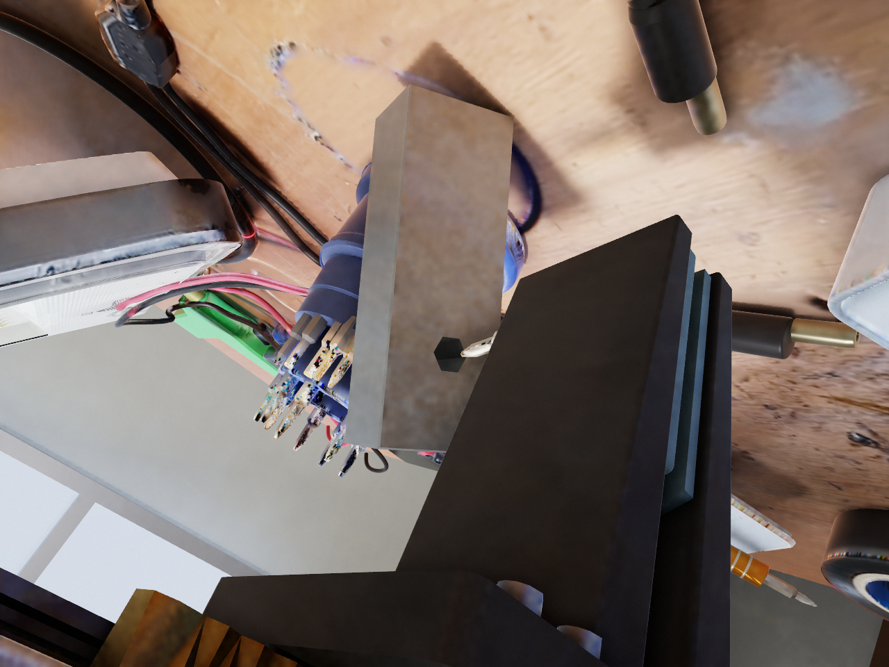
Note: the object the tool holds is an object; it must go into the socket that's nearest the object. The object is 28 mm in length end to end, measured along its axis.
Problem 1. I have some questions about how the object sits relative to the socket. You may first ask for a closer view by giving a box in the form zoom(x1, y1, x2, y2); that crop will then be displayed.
zoom(420, 330, 520, 430)
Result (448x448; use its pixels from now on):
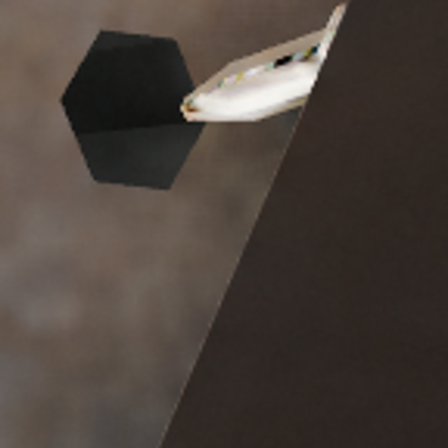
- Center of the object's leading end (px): (186, 111)
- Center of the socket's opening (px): (134, 110)
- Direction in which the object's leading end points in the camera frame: [-0.69, 0.28, 0.66]
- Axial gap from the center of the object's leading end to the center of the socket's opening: 3.0 mm
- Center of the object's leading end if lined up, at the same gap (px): (166, 106)
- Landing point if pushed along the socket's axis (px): (155, 114)
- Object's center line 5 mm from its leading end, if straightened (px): (242, 104)

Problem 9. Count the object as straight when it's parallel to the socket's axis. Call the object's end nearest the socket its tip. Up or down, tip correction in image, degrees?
Up 10°

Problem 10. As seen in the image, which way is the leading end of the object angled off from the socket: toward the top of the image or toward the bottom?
bottom

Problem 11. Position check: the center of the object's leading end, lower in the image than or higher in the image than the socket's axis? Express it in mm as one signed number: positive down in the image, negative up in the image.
0.3

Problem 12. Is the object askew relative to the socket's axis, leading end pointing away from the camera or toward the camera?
Toward

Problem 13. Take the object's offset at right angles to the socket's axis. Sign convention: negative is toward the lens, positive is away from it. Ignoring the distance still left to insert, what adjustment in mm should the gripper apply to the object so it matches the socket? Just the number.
-1.0

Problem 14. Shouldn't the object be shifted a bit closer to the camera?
Yes
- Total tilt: 22 deg
